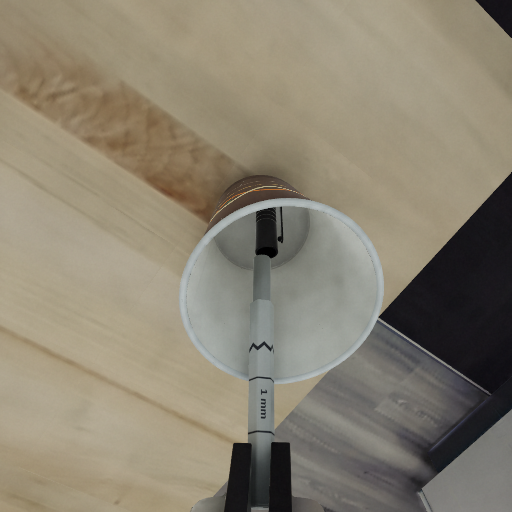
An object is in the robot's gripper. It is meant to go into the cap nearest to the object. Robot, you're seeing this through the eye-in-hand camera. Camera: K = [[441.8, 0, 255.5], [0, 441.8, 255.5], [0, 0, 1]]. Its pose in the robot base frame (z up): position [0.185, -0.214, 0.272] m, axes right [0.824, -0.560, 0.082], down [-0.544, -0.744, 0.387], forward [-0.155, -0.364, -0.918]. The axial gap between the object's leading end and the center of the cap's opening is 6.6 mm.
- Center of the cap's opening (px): [266, 252]
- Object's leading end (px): [261, 259]
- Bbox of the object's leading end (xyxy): [253, 254, 270, 264]
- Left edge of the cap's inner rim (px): [256, 252]
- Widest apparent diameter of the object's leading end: 17 px
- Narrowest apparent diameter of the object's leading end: 10 px
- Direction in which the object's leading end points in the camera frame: [0.01, -0.82, 0.58]
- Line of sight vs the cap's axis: 54 degrees
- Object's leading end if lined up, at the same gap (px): [266, 262]
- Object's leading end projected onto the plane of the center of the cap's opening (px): [261, 249]
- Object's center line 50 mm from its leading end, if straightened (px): [262, 349]
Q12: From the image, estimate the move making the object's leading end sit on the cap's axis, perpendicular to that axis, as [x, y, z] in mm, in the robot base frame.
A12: [0.8, -3.6, -1.4]
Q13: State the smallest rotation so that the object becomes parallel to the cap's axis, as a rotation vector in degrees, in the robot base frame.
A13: [0, 1, 0]
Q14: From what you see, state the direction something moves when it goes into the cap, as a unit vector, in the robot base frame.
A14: [0.35, 0.40, -0.85]
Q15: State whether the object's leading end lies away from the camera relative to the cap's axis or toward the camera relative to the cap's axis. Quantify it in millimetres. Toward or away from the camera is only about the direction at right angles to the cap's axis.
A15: Toward, 3.1 mm
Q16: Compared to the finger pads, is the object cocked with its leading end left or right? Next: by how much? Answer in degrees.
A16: Left, 1 degree
